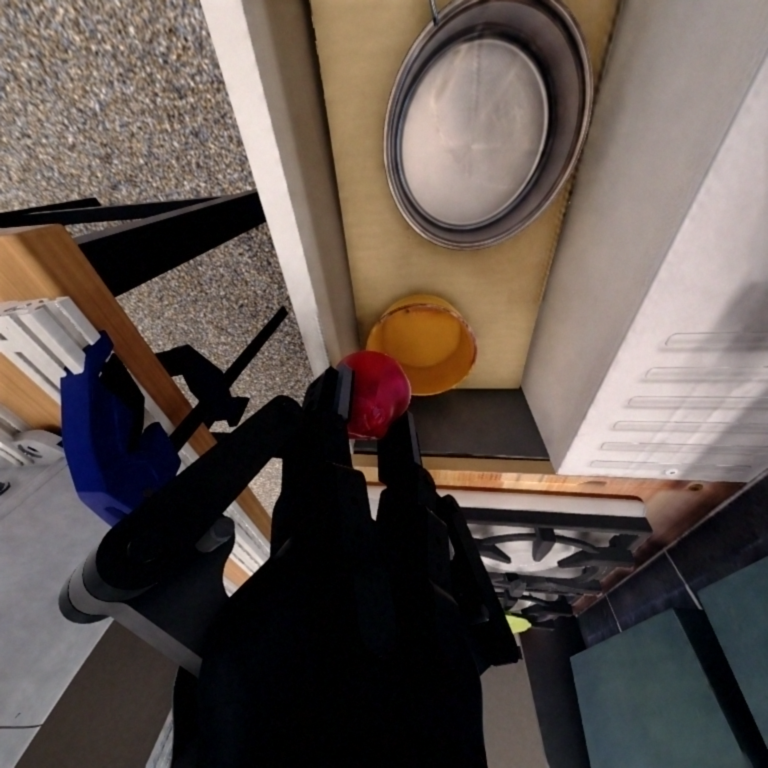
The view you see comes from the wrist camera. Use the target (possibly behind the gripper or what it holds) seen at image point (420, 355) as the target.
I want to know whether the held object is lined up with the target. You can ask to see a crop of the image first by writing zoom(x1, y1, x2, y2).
zoom(200, 130, 580, 510)
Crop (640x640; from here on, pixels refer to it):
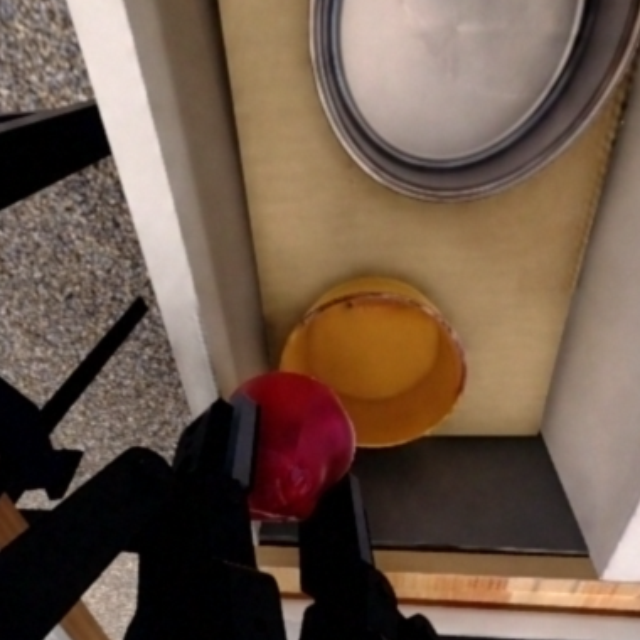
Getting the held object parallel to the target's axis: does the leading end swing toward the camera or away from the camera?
Toward
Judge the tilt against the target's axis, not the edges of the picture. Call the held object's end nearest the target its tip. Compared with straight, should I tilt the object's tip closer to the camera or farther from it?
Closer to the camera.
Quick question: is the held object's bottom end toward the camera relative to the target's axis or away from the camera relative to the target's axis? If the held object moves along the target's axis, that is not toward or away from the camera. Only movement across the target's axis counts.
Toward
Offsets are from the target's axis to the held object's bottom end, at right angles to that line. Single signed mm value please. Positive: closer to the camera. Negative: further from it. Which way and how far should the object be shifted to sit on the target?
-13
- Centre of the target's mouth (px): (371, 379)
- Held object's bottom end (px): (287, 423)
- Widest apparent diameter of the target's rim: 178 px
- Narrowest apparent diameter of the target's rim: 147 px
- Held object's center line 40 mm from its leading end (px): (266, 503)
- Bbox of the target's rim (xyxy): [285, 296, 462, 444]
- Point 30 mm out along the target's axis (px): (370, 422)
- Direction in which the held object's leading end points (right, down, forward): [0.11, -0.57, 0.82]
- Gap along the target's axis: 52 mm
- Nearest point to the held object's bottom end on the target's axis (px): (370, 460)
